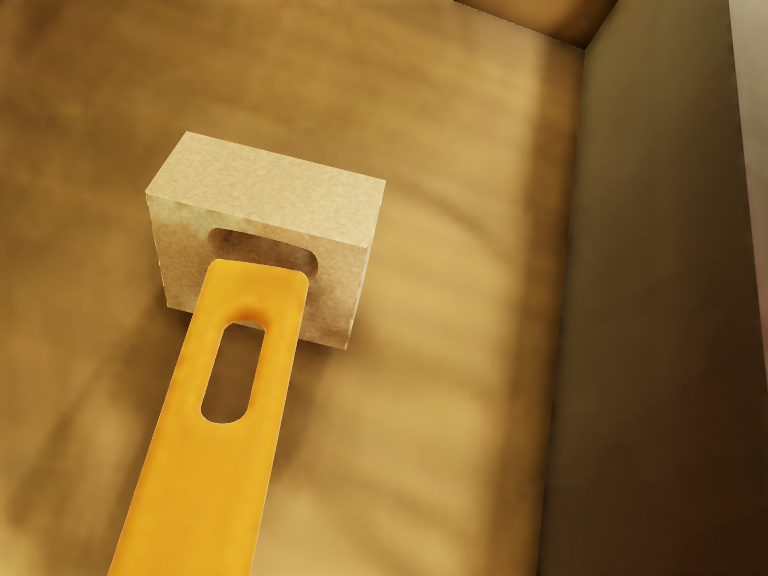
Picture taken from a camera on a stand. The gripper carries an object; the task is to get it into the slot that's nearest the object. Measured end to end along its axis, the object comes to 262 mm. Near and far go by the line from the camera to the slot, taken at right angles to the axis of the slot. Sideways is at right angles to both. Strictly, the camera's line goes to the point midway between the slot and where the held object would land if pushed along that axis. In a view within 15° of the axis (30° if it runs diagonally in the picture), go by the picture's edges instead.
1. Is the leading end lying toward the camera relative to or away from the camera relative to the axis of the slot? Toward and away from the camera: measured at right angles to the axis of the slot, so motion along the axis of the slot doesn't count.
toward
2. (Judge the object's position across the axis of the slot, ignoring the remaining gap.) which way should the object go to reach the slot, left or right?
left
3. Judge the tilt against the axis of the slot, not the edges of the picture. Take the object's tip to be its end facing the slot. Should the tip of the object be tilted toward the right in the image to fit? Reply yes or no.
yes
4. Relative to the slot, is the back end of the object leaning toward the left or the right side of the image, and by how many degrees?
Toward the right side, 5.6 degrees
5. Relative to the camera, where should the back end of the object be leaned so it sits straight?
Away from the camera
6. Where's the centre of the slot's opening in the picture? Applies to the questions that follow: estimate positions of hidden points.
(262,254)
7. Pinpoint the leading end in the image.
(260,269)
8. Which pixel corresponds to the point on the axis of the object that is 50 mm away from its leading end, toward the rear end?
(205,473)
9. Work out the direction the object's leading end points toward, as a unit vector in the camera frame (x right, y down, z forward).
[0.03, -0.71, 0.70]
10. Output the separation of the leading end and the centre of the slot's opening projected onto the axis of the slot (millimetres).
10.3 mm
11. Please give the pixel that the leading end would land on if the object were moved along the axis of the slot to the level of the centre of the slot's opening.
(273,238)
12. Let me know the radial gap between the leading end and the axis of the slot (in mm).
7.1 mm
